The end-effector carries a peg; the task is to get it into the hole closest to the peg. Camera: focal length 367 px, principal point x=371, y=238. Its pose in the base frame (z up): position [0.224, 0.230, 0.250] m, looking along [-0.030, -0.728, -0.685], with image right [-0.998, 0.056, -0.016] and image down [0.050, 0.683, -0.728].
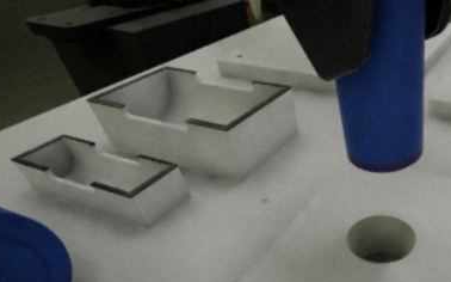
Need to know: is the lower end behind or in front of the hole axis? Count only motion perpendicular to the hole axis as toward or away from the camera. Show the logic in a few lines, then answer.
Lower end at x=385, y=151, hole at x=381, y=237
Gap along the axis ≈ 21.4 mm
Pushed straight in, it lands at x=384, y=227
Its miss has a component of 9.9 px away from the viewer
Scale that way ≈ 2.71 px/mm
Offset = 9.9 / 2.71 = 3.7 mm
Answer: Behind
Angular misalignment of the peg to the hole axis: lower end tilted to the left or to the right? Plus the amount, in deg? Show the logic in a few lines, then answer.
Lower end at x=385, y=151
20 mm back along its center line: x=378, y=51
If it were straight, that would be at x=386, y=49
The difference has a component of 8.2 px to the left
At about 5.77 px/mm, that's 8.2 / 5.77 = 1.4 mm
Its back end leans asin(1.4 / 20) = 4° that way, so its lower end points to the right
Answer: Right, 4°
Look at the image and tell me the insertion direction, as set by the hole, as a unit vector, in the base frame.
[0.00, 0.00, -1.00]
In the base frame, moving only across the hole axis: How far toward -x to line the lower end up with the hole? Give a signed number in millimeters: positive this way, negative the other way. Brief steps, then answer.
Move to the right ≈ -0.7 mm, along [-1.00, 0.08, 0.00]
Move away from the viewer ≈ -3.7 mm, along [-0.08, -1.00, 0.00]
x: -0.7 × -1.0 + -3.7 × -0.08 = 1.0 mm
Answer: -1.0
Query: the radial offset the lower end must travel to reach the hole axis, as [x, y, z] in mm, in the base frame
[1.0, 3.6, 0.0]
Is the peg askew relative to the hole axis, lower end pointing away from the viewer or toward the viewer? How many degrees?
Away, 3°
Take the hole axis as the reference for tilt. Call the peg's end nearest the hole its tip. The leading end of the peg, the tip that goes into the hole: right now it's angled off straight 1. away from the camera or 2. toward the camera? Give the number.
1
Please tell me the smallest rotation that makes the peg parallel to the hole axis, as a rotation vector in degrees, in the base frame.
[3, -4, 0]
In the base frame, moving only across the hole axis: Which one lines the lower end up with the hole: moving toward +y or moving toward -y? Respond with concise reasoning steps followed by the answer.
Move to the right ≈ -0.7 mm, along [-1.00, 0.08, 0.00]
Move away from the viewer ≈ -3.7 mm, along [-0.08, -1.00, 0.00]
y: -0.7 × 0.08 + -3.7 × -1.0 = 3.6 mm
Answer: +y
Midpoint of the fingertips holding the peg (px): x=388, y=54
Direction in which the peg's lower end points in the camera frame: [0.09, 0.68, 0.72]
